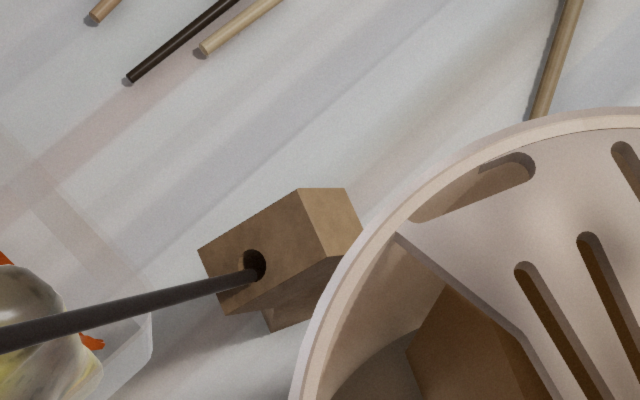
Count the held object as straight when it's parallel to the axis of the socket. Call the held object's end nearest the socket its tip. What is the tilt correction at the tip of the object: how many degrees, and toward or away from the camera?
4° toward the camera
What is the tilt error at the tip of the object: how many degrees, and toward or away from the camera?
4° away from the camera
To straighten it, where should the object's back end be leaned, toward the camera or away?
It should be leaned away from the camera.
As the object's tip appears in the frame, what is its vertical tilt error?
Tip tilted up
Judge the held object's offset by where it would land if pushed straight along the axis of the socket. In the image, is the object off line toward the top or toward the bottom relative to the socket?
Toward the bottom
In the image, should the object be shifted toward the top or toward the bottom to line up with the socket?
Toward the top
